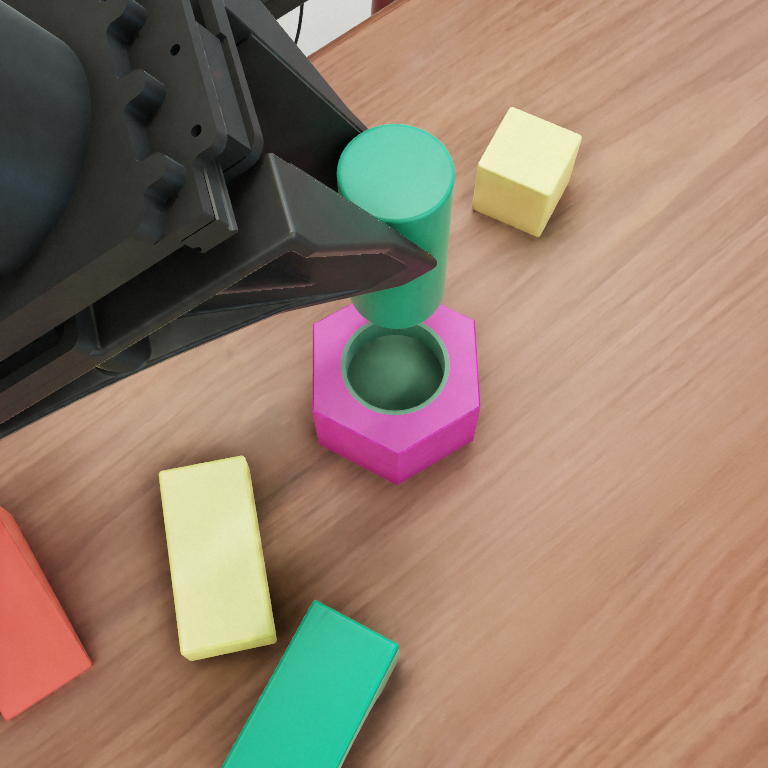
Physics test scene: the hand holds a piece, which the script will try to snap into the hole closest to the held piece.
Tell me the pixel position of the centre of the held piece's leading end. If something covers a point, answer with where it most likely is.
(396, 286)
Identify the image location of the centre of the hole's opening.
(395, 364)
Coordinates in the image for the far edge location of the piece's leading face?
(396, 244)
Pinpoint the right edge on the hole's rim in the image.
(445, 364)
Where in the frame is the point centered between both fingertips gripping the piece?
(402, 228)
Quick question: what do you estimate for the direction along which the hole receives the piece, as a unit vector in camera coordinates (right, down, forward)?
[0.01, 0.39, 0.92]
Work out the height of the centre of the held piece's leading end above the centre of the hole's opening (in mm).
24 mm
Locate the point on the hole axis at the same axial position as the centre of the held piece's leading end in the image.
(395, 332)
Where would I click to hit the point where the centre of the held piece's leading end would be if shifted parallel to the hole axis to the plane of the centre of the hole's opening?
(396, 320)
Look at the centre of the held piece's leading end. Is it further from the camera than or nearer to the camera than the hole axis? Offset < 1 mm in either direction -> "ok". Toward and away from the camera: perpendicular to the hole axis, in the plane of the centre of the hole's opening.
Further
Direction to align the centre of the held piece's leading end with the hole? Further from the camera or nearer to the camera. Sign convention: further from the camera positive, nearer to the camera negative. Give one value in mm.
-16
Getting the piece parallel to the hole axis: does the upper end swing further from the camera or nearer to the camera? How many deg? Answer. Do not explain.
0 degrees
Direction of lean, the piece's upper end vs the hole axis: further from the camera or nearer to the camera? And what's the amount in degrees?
0 degrees
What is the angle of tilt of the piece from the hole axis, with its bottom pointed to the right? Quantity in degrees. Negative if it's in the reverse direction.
-1
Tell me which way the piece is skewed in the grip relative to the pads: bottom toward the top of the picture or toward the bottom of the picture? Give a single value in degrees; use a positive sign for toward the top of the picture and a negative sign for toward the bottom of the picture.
1
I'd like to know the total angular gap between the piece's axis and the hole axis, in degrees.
1 degree
